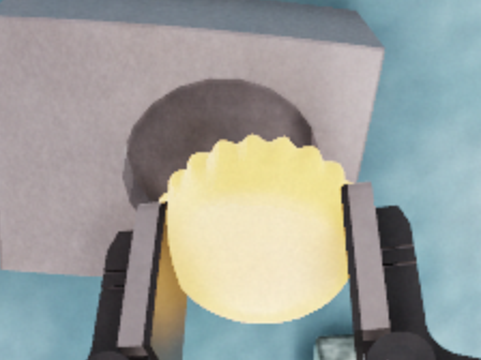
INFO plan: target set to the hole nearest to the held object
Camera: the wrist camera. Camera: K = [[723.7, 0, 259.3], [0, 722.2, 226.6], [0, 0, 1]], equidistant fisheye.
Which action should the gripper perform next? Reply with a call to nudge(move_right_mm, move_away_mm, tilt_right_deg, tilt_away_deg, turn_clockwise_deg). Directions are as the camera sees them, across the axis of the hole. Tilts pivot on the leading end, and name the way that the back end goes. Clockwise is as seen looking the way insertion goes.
nudge(-8.4, -3.9, 7, -7, 0)
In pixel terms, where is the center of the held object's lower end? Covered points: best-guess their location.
(262,213)
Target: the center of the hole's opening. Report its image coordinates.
(221,171)
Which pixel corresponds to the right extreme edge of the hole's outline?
(320,160)
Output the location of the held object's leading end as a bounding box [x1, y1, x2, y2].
[166, 132, 358, 283]
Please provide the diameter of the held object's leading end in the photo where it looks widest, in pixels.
192
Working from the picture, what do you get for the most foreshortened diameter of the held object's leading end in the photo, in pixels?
151
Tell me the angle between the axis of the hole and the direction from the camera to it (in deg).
28
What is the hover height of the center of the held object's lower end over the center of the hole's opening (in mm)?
15
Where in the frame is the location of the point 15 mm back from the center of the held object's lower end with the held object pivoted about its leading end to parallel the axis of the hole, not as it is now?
(267,249)
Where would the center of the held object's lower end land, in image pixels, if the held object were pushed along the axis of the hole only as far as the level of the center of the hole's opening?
(257,181)
